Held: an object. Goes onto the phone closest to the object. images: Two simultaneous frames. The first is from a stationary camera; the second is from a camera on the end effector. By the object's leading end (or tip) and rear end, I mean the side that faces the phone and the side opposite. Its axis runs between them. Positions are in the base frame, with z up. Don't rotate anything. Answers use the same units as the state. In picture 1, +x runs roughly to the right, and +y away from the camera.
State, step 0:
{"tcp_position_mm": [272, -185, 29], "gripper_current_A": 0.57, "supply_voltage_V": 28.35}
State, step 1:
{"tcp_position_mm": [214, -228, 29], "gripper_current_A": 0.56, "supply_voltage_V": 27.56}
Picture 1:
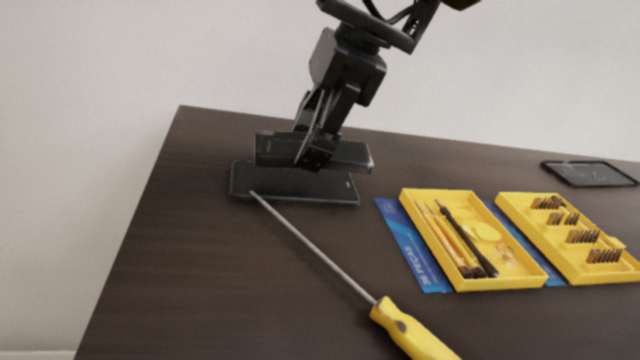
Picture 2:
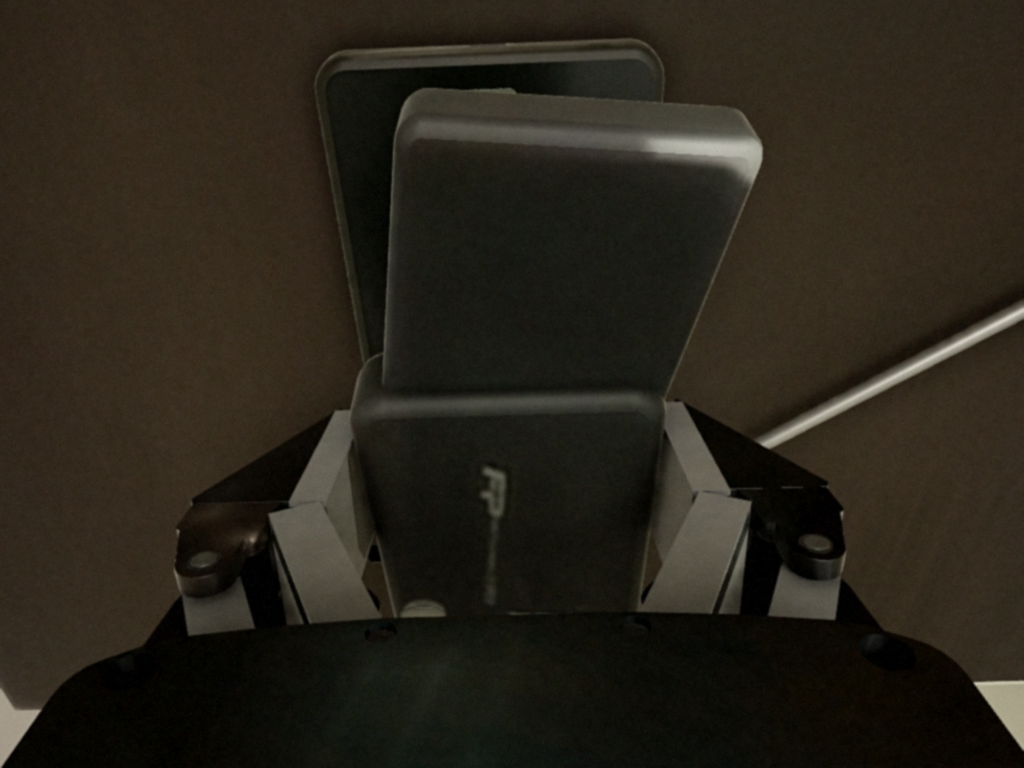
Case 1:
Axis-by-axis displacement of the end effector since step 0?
[-58, -43, 0]
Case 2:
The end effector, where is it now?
[214, -228, 29]
